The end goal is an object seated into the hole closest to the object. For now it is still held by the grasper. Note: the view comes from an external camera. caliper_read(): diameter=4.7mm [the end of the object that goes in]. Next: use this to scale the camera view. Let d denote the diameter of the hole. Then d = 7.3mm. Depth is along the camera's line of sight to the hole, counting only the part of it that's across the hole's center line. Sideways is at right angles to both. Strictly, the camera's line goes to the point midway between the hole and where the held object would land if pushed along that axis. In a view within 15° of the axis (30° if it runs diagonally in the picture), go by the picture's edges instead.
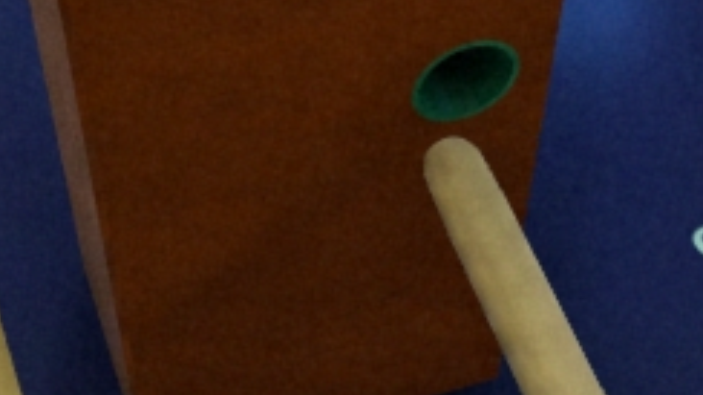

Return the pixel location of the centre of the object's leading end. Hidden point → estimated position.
(446, 152)
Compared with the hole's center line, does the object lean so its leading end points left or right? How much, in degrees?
0 deg
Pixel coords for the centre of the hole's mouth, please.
(465, 81)
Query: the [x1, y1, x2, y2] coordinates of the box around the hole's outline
[418, 45, 513, 116]
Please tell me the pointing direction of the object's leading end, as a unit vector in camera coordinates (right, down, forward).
[-0.29, -0.77, 0.57]
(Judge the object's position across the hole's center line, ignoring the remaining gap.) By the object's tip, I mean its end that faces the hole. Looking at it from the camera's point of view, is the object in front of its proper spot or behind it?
behind
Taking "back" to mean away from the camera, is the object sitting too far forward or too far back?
too far back
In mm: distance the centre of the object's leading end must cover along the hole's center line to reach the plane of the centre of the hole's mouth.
4.2 mm
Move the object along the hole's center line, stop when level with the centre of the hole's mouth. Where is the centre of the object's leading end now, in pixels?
(425, 109)
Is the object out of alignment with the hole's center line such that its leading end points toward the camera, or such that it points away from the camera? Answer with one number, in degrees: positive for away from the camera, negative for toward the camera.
1
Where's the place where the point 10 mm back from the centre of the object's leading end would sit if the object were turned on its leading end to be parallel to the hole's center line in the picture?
(498, 260)
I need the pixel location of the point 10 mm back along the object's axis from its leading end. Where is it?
(497, 258)
